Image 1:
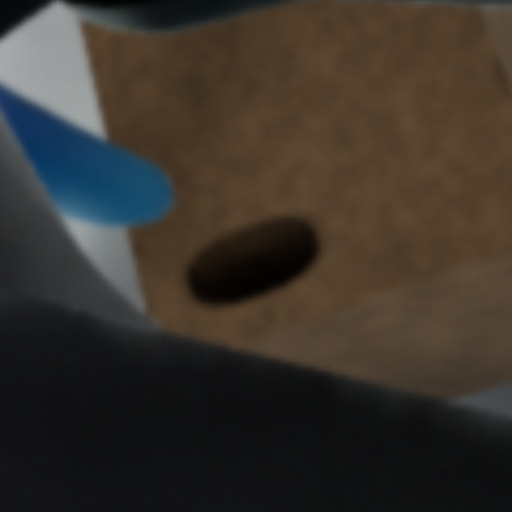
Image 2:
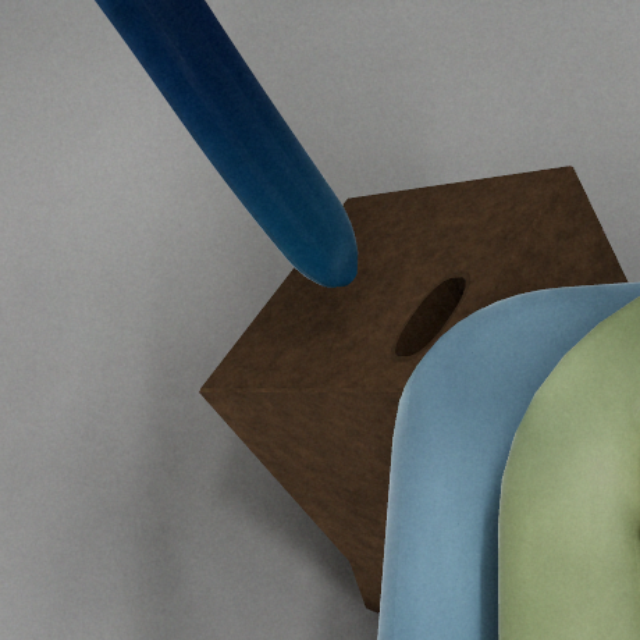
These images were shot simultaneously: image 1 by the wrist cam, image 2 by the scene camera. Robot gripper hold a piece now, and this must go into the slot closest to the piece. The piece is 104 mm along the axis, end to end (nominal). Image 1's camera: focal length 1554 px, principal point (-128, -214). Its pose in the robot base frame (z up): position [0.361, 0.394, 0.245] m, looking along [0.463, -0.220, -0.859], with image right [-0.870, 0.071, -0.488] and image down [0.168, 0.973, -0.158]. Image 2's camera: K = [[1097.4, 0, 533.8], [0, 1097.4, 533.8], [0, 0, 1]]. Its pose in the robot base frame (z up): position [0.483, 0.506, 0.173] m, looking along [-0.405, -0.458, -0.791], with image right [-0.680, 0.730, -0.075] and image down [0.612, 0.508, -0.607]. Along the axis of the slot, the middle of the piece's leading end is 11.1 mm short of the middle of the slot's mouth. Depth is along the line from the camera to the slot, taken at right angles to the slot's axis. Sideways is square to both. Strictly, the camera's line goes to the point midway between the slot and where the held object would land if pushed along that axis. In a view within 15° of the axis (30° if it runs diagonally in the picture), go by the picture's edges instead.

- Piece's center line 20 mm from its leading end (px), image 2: (259, 152)
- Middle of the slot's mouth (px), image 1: (251, 261)
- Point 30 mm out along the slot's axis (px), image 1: (104, 189)
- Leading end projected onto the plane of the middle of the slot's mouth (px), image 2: (391, 340)
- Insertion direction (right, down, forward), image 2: [0.42, 0.62, 0.66]
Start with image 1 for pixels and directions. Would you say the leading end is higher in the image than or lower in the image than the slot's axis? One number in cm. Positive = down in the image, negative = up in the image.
-0.01
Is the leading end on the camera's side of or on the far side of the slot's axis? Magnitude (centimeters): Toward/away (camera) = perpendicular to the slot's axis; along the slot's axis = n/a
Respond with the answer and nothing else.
0.65 cm to the far side
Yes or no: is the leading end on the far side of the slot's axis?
Yes
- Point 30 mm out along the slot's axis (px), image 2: (310, 130)
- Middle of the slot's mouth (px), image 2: (430, 316)
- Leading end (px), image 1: (153, 212)
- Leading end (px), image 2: (349, 279)
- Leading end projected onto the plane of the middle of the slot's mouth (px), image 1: (204, 237)
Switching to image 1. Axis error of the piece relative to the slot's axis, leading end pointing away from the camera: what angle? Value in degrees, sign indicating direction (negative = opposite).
0
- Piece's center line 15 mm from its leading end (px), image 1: (76, 174)
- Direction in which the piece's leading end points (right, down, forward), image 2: [0.43, 0.61, 0.66]
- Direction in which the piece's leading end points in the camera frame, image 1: [0.64, 0.43, 0.64]
